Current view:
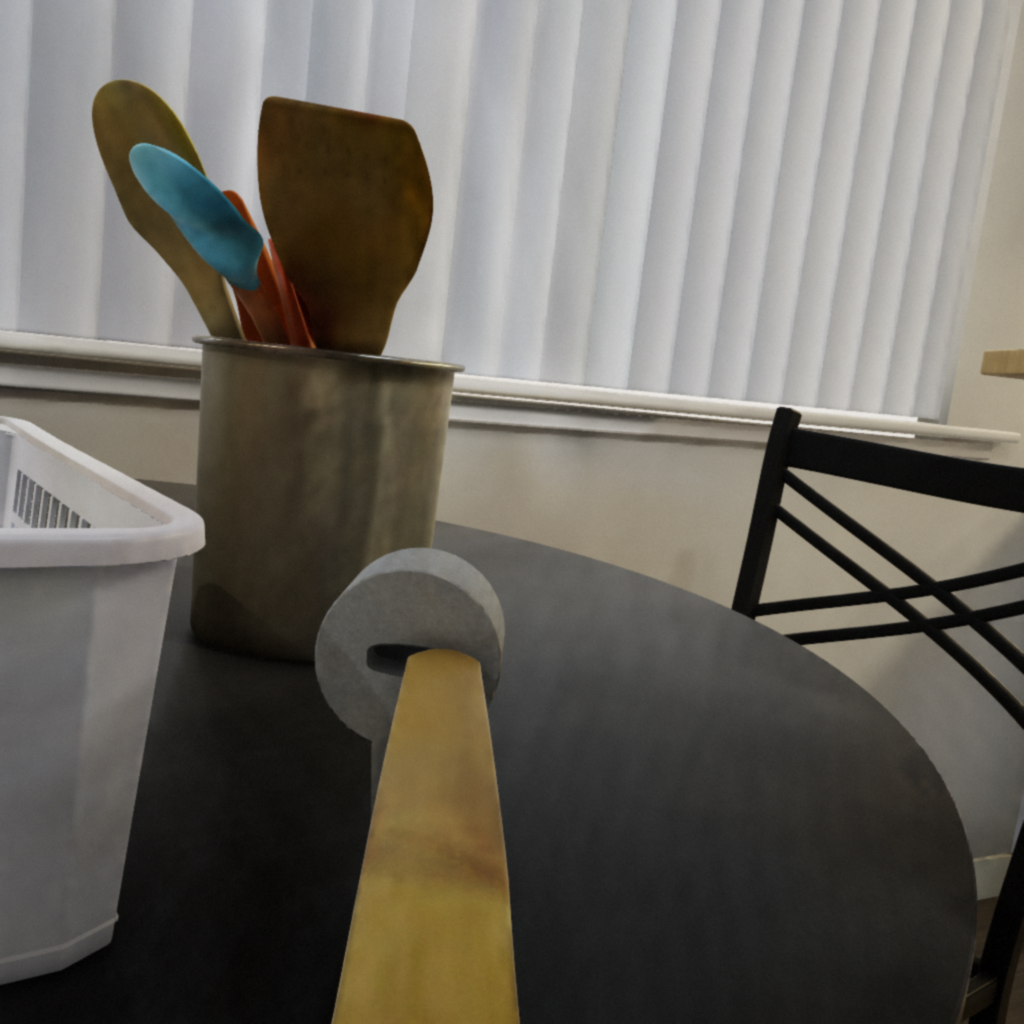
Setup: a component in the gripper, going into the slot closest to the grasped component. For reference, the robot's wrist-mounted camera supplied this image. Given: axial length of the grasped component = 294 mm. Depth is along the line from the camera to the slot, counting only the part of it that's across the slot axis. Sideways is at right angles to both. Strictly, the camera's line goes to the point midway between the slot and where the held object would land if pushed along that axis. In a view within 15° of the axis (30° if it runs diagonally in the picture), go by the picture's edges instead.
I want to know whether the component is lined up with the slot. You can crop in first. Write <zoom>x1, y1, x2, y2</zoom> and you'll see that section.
<zoom>310, 540, 570, 800</zoom>
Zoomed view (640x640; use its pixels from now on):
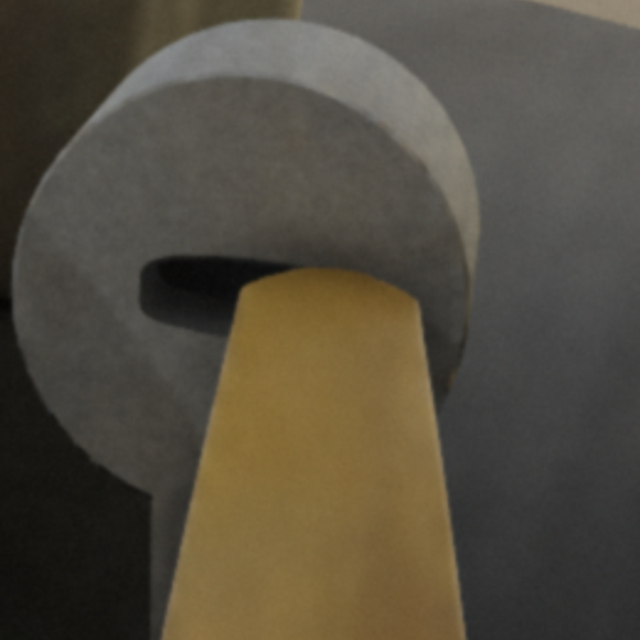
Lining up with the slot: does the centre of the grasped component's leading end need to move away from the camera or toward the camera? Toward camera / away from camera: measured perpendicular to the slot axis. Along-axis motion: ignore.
Away
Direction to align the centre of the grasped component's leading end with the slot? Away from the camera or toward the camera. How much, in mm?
5 mm away
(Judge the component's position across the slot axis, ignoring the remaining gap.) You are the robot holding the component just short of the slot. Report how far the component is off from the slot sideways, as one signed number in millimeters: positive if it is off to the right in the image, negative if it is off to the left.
+9 mm
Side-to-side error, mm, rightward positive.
9 mm
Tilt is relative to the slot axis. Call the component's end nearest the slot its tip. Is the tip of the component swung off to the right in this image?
No.
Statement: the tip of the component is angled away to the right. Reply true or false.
false
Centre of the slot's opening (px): (239, 298)
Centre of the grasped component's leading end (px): (328, 294)
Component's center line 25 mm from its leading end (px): (324, 366)
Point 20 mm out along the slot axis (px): (215, 352)
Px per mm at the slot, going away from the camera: 8.5
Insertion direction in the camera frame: [0.02, -0.14, 0.99]
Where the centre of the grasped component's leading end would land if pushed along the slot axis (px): (330, 289)
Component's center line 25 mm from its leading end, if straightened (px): (306, 363)
